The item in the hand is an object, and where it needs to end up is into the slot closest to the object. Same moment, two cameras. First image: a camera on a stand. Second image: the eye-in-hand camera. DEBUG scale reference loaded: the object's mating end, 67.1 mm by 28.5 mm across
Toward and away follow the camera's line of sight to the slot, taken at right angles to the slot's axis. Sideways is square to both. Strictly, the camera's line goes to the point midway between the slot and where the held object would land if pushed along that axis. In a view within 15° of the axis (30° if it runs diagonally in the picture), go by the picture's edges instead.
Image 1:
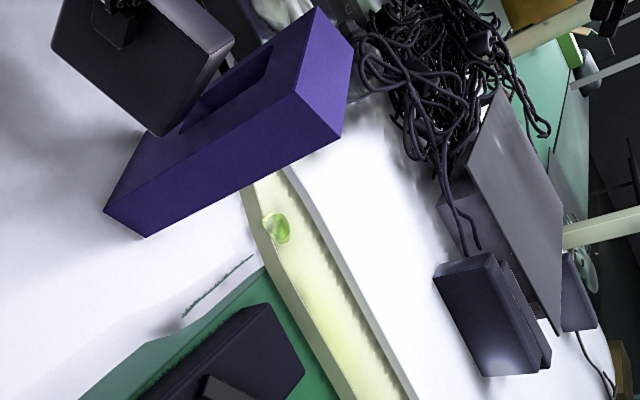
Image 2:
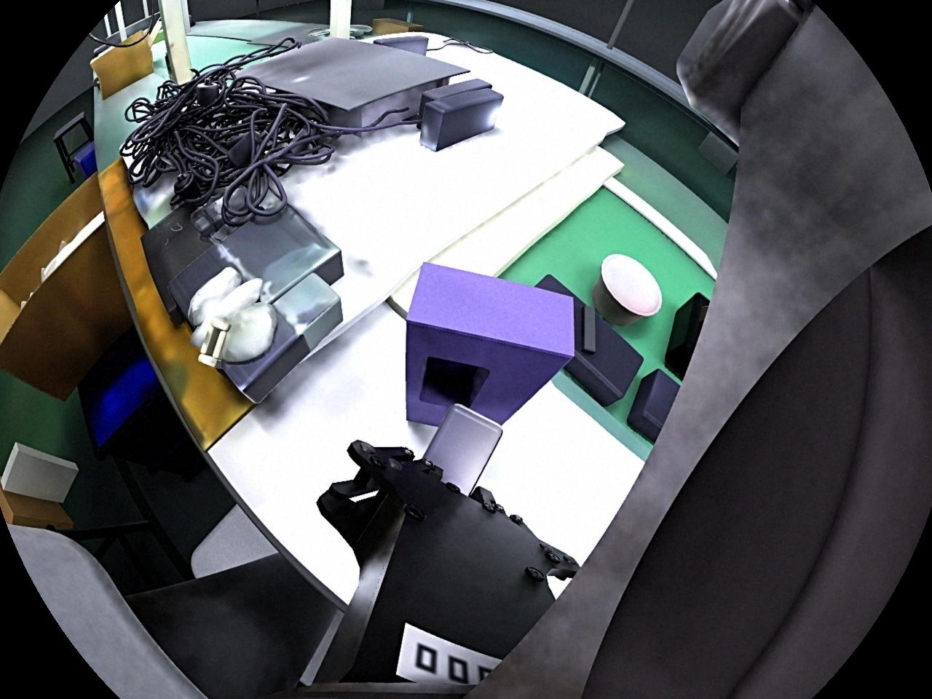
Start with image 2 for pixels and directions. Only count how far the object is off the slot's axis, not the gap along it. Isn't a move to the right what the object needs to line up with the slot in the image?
No
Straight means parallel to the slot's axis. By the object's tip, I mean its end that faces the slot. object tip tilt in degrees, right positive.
18
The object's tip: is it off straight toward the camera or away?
Toward, by 14°.
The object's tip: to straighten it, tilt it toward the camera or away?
Away, by 14°.
